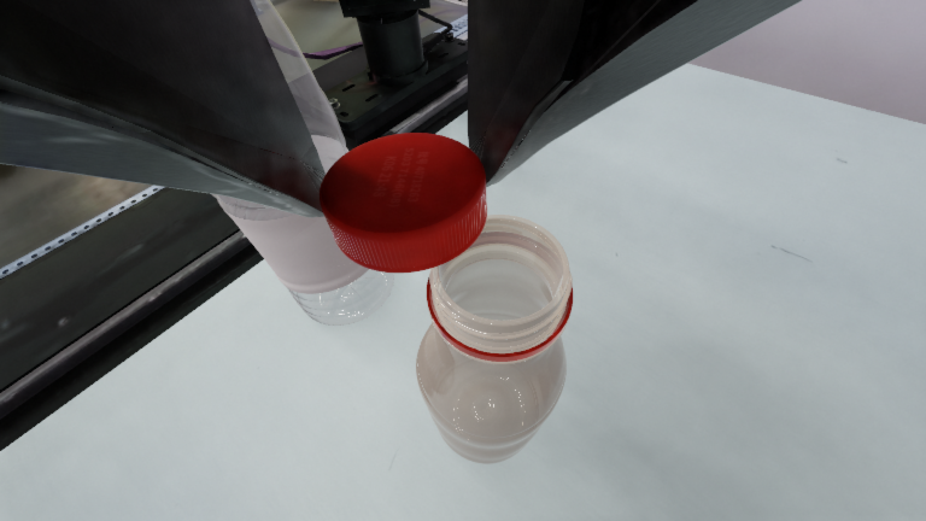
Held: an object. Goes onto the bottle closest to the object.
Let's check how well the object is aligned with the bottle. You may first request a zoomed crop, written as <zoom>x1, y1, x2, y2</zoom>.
<zoom>180, 30, 600, 450</zoom>
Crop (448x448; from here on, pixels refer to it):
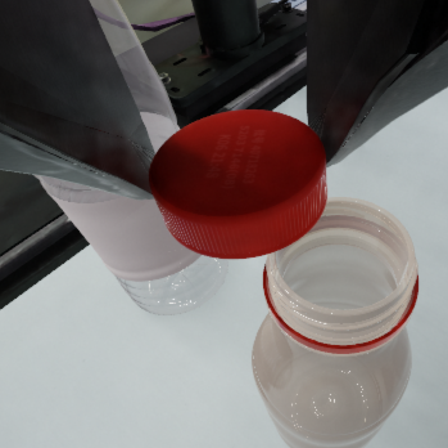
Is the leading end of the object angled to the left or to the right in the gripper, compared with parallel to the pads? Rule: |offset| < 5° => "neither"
neither
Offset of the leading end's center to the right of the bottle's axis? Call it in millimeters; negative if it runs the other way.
-21.6
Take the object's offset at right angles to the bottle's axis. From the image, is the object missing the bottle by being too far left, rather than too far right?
Yes
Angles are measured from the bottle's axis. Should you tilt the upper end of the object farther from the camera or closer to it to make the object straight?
closer
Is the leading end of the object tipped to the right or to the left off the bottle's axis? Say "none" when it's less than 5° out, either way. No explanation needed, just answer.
none
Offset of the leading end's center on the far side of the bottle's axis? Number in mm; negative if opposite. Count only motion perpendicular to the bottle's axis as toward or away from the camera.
14.7
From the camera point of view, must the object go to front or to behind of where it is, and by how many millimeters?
To front, 14.7 mm
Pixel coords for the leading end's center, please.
[245, 194]
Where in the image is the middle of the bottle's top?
[341, 249]
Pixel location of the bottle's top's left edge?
[268, 256]
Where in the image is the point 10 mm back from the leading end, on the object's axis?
[238, 161]
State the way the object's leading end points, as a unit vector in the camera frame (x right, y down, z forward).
[0.05, 0.64, 0.77]
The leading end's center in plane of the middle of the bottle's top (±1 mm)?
no
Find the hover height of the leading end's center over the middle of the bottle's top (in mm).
6.2 mm
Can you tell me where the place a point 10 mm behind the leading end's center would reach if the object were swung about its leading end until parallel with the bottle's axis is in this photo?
[238, 163]
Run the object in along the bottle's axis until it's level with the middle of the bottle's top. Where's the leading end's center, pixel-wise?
[249, 211]
